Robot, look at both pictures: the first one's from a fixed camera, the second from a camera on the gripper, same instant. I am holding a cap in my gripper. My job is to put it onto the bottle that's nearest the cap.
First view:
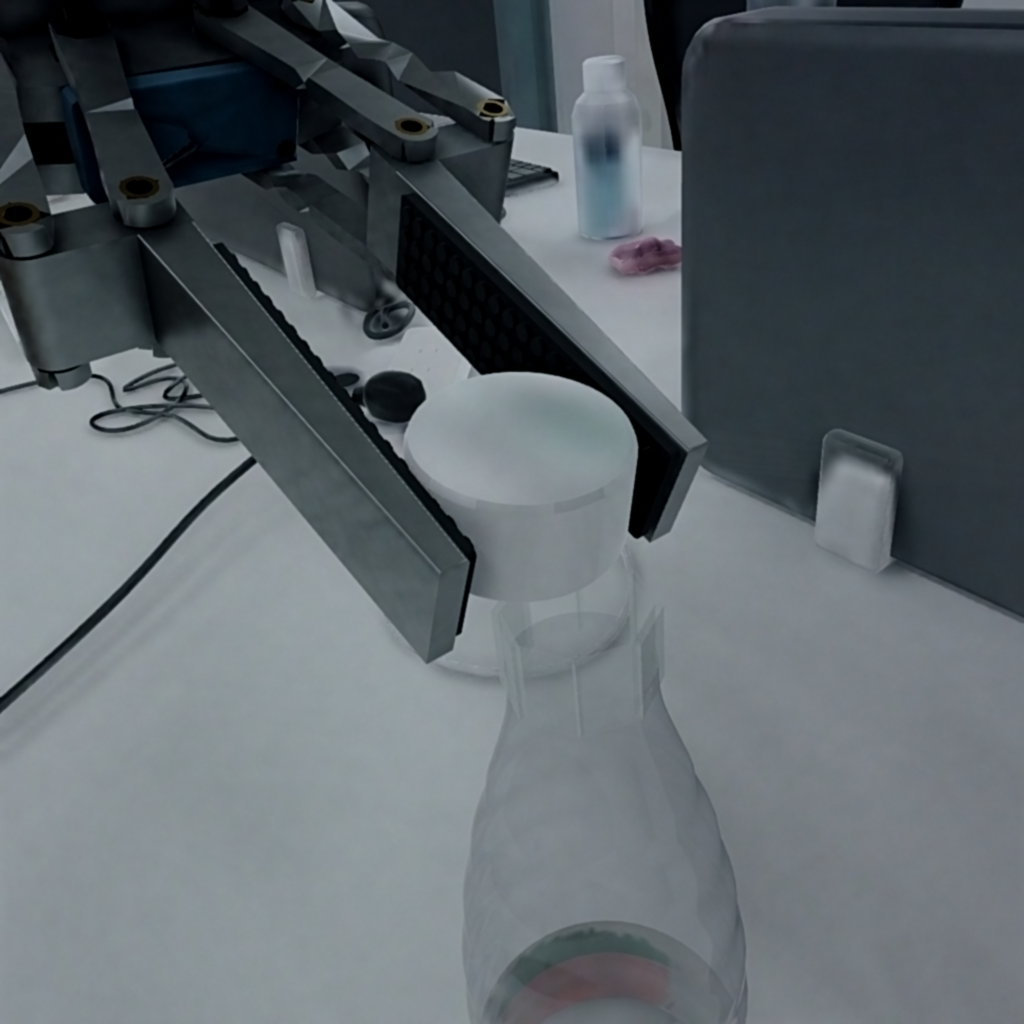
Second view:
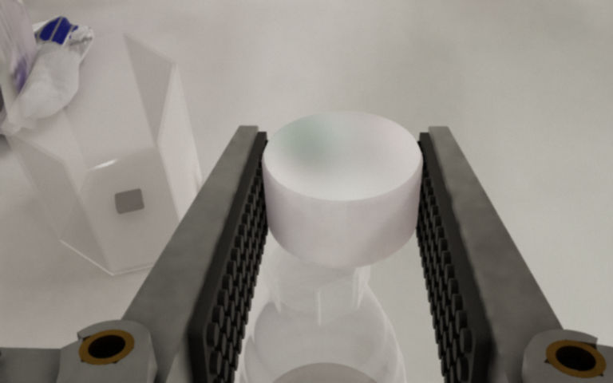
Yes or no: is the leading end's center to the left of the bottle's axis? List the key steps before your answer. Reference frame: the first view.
Leading end at x=517, y=530, bottle at x=576, y=607
Gap along the axis ≈ 15.9 mm
Pushed straight on, it lands at x=527, y=611
Its miss has a component of 49.1 px to the left
Scale that way ≈ 6.15 px/mm
Offset = 49.1 / 6.15 = 8.0 mm
Answer: yes

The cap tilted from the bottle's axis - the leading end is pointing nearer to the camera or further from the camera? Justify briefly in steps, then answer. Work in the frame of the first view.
If it were straight, the cap would be seen about 56° from end-on
It's seen about 48° from end-on
Its top leans 56 - 48 = 8° nearer to the camera, so its leading end points further from the camera
Answer: further

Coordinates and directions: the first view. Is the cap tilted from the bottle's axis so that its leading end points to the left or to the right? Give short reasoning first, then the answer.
Leading end at x=517, y=530
10 mm back along its center line: x=519, y=479
If it were straight, that would be at x=511, y=474
The difference has a component of 7.8 px to the right
At about 6.77 px/mm, that's 7.8 / 6.77 = 1.2 mm
Its top leans asin(1.2 / 10) = 7° that way, so its leading end points to the left
Answer: left
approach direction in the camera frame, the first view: [0.10, 0.84, 0.54]
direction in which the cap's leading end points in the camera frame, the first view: [-0.02, 0.76, 0.65]
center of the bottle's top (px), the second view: x=315, y=245
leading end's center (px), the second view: x=341, y=219
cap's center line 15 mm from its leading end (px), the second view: x=341, y=165
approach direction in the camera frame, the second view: [0.03, 0.66, 0.75]
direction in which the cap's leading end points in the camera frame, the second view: [0.03, 0.79, 0.62]
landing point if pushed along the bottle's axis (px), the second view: x=340, y=261

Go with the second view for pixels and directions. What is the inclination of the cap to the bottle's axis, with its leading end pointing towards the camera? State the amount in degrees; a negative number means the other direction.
10

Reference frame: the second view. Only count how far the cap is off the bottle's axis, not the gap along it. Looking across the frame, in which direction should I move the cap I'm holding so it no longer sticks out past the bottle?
To the left.

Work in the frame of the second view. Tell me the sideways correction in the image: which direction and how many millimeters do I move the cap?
Left, 6.3 mm
